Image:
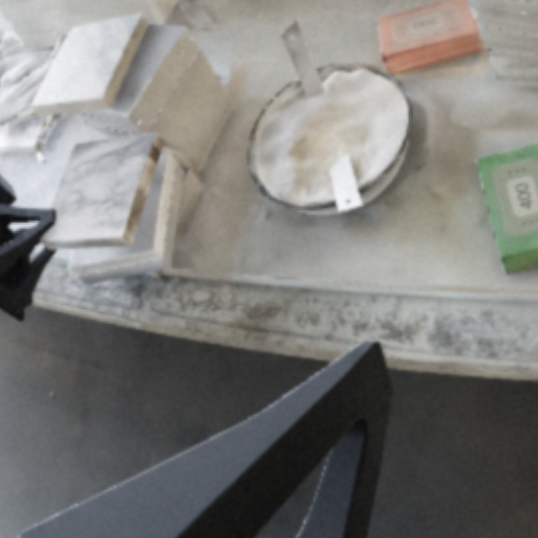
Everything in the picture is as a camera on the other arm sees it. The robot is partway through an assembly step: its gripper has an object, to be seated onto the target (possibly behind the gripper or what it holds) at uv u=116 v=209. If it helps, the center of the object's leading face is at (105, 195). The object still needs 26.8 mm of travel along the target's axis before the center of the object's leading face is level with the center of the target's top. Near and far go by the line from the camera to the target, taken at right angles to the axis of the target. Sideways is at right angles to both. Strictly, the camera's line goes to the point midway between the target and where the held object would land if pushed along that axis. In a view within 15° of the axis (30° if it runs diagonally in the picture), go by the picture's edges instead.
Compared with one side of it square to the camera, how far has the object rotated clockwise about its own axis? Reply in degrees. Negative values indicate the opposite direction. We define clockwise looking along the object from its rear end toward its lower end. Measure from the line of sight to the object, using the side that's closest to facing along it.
-33

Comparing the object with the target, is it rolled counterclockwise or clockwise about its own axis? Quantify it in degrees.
10° clockwise

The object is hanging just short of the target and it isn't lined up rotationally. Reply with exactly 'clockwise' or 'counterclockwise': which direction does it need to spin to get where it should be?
counterclockwise

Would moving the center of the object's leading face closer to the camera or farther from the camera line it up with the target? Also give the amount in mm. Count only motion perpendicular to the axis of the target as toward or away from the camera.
Hard to tell from this view: somewhere between 2.0 mm closer and 11.0 mm farther. A closer look or another angle would help.
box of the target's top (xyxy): [66, 151, 168, 269]
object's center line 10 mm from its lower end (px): (98, 189)
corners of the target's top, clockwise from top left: (85, 175), (168, 151), (155, 249), (66, 269)
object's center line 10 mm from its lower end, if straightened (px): (98, 189)
